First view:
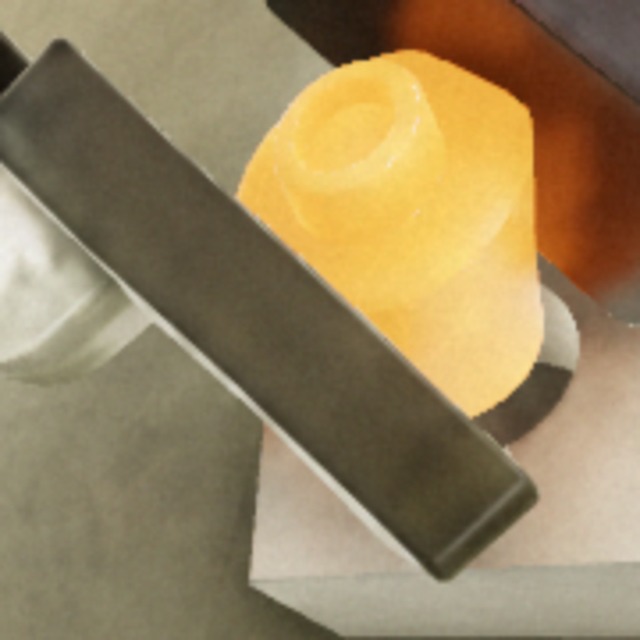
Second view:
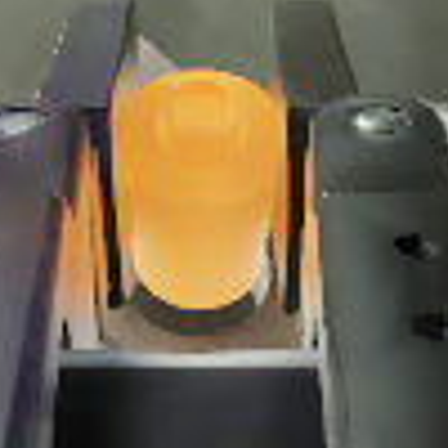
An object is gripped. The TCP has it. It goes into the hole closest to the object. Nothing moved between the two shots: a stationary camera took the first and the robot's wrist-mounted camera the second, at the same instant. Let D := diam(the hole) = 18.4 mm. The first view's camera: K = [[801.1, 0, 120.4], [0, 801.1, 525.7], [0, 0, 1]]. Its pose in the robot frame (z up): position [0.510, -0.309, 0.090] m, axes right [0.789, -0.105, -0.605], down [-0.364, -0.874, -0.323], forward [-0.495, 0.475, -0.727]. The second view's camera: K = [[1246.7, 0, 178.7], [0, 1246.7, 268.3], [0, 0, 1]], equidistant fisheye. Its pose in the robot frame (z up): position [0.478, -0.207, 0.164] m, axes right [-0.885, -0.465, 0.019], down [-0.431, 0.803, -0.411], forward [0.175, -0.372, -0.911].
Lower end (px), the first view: (441, 339)
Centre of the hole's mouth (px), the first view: (461, 366)
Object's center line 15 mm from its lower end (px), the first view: (398, 247)
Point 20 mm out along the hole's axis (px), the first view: (379, 235)
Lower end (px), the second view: (198, 253)
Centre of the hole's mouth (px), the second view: (195, 267)
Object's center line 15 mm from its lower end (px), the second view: (201, 178)
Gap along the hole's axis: 4.8 mm
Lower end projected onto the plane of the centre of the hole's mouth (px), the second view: (197, 269)
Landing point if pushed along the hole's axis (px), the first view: (458, 366)

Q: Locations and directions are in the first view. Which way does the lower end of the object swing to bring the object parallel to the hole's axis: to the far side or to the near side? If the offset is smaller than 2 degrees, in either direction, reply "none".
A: Near side

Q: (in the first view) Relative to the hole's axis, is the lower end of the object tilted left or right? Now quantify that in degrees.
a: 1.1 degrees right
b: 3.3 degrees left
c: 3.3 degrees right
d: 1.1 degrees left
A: b

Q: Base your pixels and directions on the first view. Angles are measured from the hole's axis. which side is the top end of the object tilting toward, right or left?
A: right
